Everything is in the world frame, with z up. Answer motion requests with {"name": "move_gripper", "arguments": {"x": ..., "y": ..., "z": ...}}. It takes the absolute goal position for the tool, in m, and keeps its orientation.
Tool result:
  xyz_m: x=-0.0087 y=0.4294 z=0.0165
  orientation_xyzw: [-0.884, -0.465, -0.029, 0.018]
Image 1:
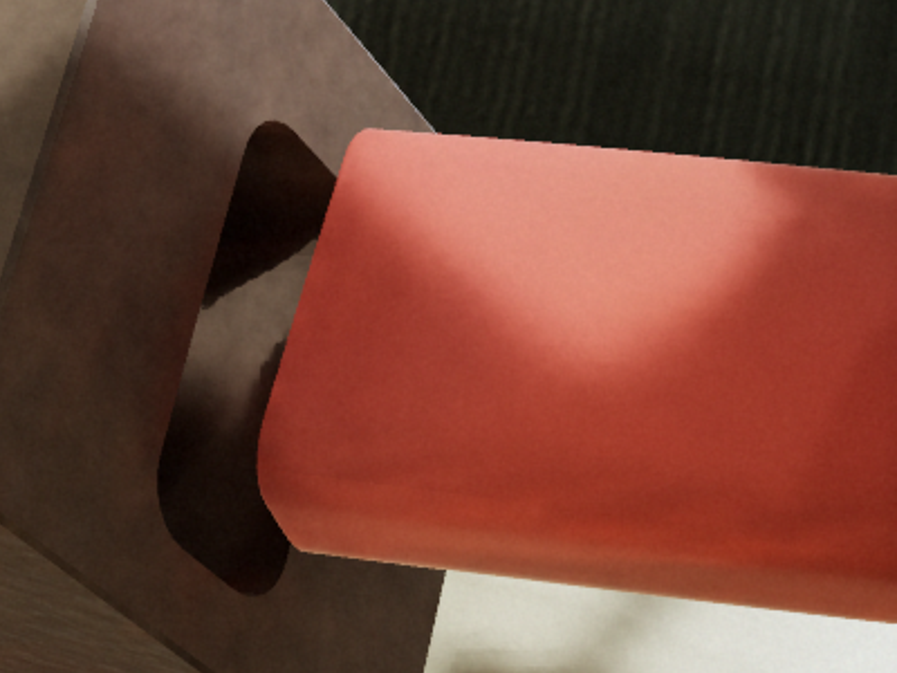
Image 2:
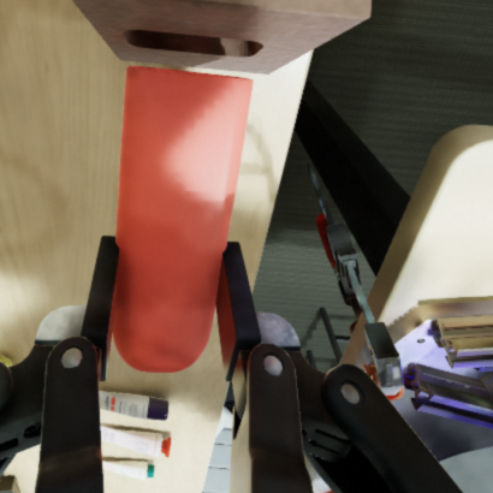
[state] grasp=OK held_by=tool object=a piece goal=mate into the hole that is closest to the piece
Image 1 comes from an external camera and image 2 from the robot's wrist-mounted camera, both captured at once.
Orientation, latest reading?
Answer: [-0.884, -0.465, -0.029, 0.018]
